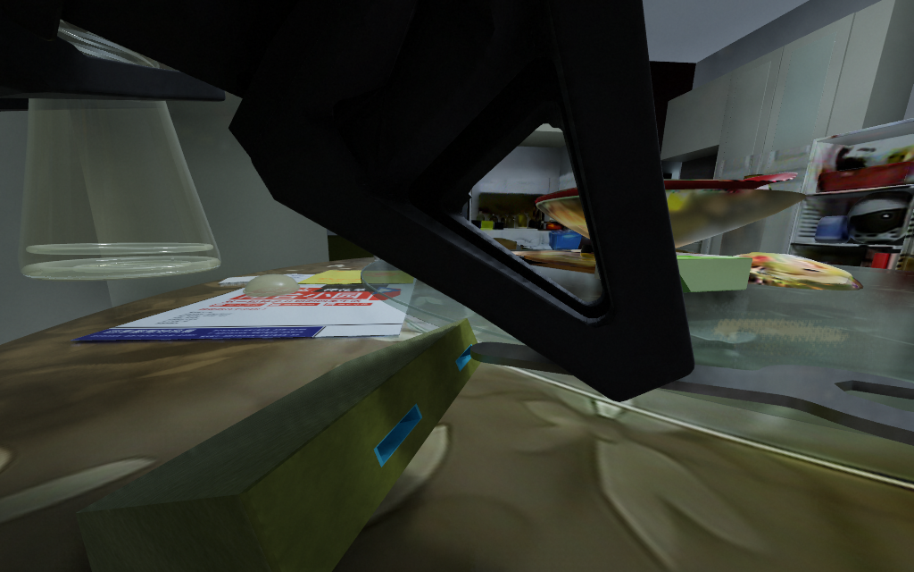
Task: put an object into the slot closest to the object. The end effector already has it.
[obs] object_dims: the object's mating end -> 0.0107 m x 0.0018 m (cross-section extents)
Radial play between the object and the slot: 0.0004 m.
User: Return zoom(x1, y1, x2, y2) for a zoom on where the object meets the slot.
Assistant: zoom(370, 250, 550, 430)
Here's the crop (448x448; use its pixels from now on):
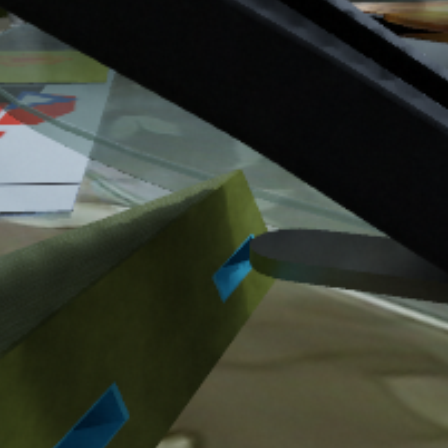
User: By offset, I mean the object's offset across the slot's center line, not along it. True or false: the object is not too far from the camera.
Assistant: True
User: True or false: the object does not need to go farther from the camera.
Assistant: False
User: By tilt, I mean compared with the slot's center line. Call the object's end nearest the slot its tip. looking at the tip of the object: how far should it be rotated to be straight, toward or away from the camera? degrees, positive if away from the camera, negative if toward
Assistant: +5°
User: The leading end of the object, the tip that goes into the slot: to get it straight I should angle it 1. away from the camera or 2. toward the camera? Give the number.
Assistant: 1
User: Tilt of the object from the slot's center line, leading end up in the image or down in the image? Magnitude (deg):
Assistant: Up, 22 degrees
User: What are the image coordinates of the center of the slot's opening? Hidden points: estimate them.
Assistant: (238, 265)
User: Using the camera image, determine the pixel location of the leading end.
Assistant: (253, 247)
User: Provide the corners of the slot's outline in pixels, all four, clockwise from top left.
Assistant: (251, 236), (259, 256), (225, 298), (214, 275)
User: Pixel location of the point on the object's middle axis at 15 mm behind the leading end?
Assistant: (406, 266)
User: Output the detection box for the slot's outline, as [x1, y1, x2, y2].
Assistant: [214, 236, 259, 298]
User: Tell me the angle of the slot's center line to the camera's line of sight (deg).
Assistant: 63 degrees
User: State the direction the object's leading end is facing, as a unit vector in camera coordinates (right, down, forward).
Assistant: [-0.92, -0.03, 0.40]
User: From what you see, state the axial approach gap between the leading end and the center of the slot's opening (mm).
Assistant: 5.6 mm
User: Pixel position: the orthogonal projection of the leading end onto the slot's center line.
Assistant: (282, 252)
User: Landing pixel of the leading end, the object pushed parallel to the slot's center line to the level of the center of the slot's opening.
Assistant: (206, 261)
